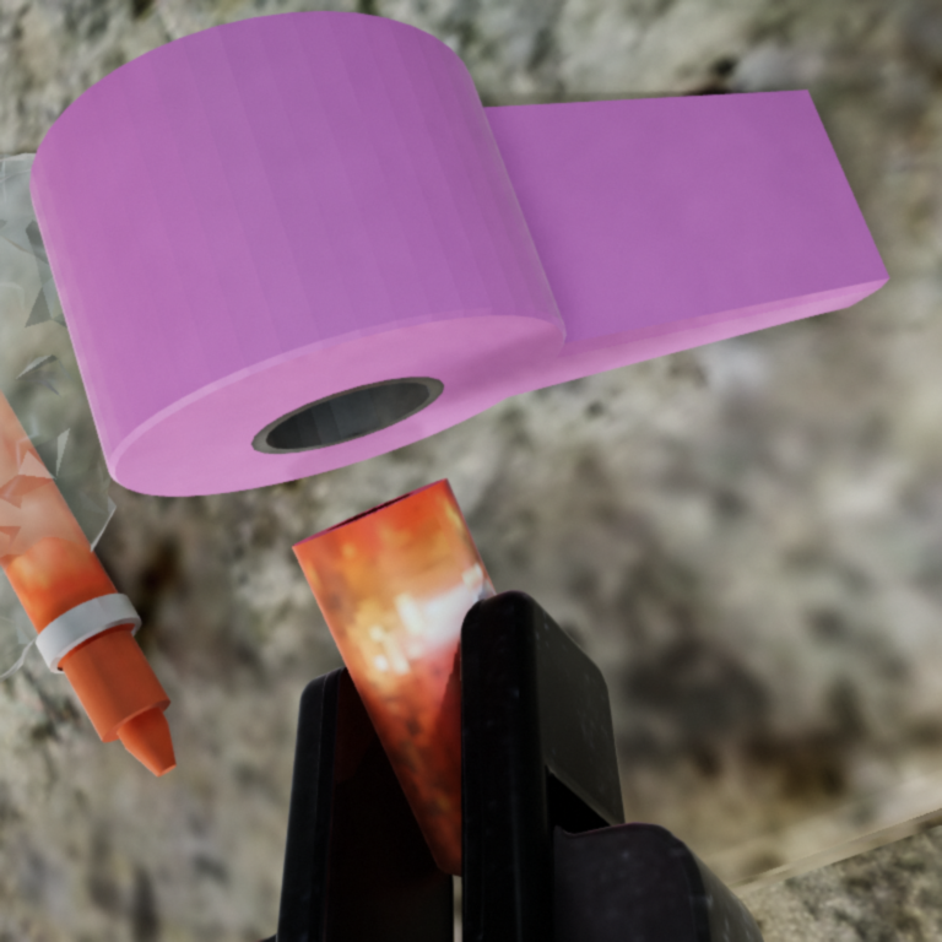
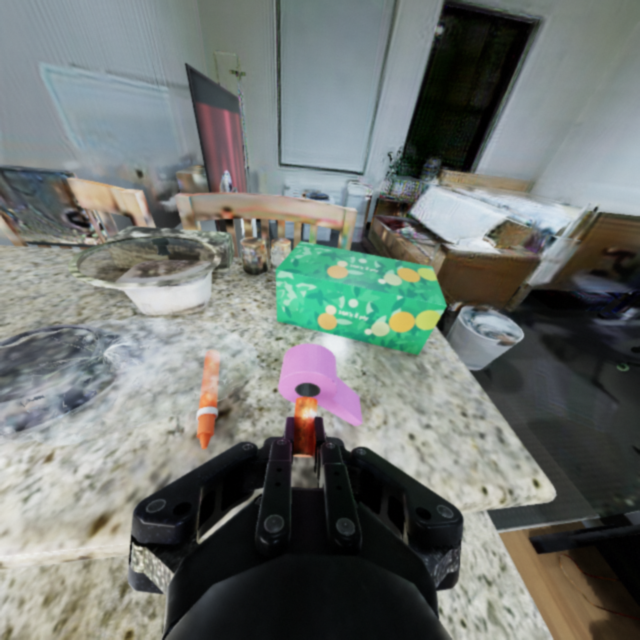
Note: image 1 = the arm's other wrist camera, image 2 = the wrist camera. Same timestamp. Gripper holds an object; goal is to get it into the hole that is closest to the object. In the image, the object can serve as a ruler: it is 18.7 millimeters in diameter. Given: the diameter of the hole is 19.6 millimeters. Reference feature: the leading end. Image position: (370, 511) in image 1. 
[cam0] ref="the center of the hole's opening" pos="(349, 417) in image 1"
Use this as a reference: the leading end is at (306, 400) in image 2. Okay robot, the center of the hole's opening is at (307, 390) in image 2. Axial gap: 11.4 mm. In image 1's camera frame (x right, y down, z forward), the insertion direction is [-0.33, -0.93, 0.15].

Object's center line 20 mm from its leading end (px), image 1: (442, 674)
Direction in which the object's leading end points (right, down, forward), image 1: [-0.40, -0.92, -0.04]
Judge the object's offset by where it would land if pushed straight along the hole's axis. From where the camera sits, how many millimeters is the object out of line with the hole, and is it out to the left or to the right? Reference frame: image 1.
1.1 mm, to the left
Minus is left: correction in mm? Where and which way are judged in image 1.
1.1 mm
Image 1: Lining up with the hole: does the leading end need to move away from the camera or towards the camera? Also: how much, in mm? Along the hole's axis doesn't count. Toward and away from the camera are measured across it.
Away, 1.6 mm
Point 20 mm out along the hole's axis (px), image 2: (306, 411)
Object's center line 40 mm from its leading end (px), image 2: (302, 454)
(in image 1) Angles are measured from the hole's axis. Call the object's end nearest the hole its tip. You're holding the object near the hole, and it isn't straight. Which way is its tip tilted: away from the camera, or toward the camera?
toward
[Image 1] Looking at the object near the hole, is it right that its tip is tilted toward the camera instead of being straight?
Yes
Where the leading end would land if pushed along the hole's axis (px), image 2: (307, 389)
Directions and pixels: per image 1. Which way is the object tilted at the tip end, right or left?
Left
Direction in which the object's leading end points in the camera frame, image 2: [0.04, -0.78, 0.62]
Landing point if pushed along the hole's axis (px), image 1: (339, 417)
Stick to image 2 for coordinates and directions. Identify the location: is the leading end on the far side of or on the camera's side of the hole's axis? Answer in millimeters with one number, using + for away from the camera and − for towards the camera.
-1.9
